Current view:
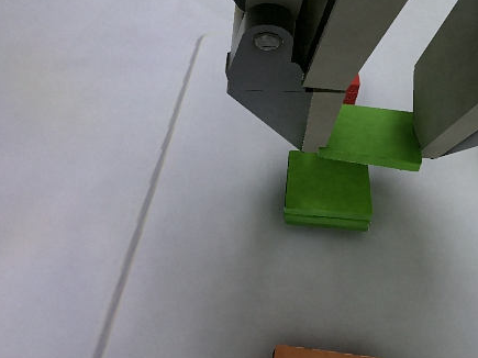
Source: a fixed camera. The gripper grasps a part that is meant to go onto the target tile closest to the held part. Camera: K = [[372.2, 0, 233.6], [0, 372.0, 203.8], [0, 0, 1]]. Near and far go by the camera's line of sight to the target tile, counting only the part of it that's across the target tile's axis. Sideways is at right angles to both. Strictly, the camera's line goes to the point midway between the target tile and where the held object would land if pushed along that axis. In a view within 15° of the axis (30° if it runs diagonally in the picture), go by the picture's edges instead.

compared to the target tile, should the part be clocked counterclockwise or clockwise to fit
counterclockwise
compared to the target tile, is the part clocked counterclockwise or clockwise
clockwise
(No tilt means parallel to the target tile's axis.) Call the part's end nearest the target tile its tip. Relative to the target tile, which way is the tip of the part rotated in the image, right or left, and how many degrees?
Right, 2 degrees
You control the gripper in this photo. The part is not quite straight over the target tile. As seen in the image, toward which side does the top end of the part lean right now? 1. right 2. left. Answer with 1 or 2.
2
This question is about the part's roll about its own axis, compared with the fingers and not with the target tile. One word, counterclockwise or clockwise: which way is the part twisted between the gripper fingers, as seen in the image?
clockwise
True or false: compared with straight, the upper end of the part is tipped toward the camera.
False
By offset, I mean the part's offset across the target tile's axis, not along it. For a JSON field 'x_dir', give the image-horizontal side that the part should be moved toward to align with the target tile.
left
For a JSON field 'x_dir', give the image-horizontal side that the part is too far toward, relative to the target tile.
right
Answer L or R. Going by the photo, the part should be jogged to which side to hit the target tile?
L
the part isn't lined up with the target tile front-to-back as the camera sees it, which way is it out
back, away from the camera
